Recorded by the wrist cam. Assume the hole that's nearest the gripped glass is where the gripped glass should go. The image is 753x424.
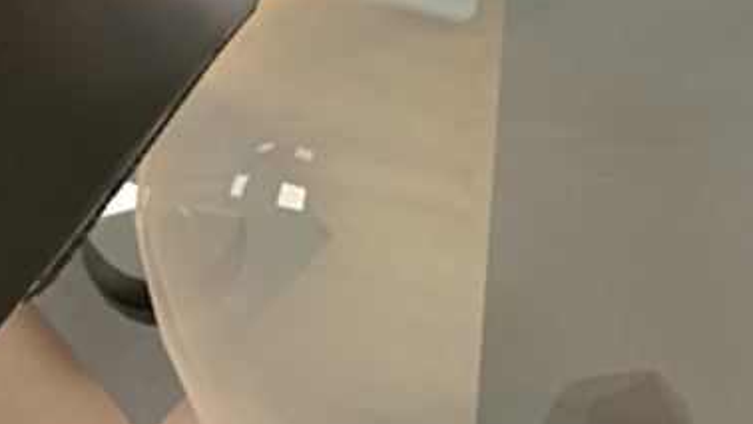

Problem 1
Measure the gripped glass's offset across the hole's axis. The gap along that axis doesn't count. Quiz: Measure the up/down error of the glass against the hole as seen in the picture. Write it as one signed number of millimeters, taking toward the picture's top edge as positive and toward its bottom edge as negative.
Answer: +15 mm

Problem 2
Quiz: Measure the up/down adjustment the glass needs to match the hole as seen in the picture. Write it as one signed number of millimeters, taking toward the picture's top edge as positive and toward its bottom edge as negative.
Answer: -15 mm

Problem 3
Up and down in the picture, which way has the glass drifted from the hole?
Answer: Up

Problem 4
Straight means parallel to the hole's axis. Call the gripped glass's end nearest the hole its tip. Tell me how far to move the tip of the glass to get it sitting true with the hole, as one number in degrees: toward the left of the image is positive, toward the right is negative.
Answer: -3°

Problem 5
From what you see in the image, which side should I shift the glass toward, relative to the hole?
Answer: The right

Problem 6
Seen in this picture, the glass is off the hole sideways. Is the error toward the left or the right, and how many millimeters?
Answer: Toward the left, 3 mm
